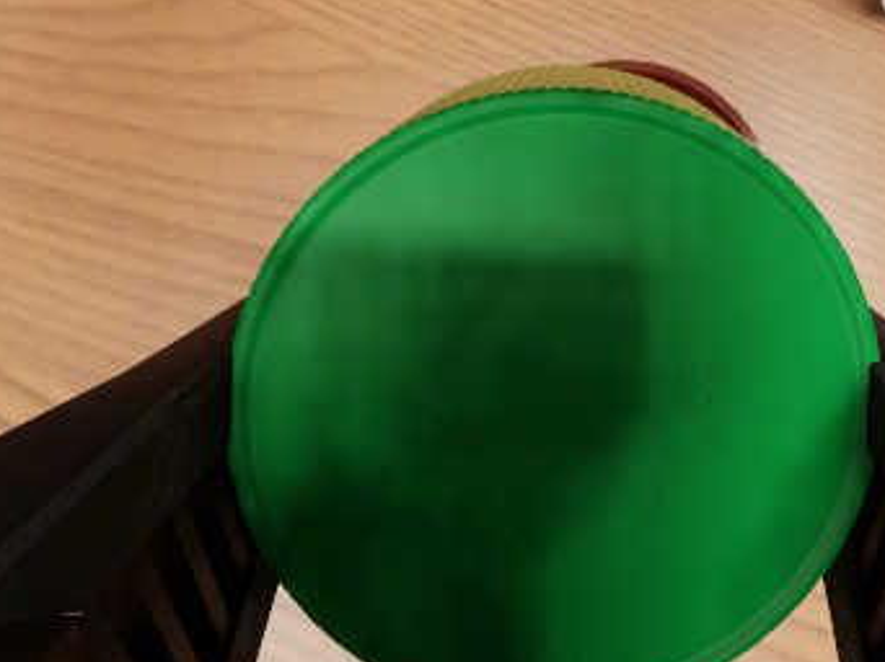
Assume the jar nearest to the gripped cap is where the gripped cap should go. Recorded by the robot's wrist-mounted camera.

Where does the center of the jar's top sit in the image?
(626, 209)
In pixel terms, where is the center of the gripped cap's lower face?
(566, 307)
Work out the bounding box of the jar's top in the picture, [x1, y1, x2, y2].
[469, 60, 779, 379]
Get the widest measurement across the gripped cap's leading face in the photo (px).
490
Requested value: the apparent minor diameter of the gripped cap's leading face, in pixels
469
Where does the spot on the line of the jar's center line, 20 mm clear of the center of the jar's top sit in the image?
(638, 203)
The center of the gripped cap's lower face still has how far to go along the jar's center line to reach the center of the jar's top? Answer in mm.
Hard to tell when looking along the axis: about 21 to 34 mm. A look from the side would help.
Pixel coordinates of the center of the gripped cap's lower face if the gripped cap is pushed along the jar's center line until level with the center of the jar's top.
(566, 291)
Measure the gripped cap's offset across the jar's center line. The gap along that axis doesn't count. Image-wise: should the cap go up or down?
Up
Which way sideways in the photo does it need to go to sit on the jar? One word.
right
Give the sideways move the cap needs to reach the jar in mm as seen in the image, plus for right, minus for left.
+11.0 mm
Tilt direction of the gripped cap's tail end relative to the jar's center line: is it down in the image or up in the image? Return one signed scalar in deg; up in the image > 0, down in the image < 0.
-19
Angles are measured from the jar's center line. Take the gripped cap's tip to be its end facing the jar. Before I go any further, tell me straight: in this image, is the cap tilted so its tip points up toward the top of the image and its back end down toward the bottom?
Yes
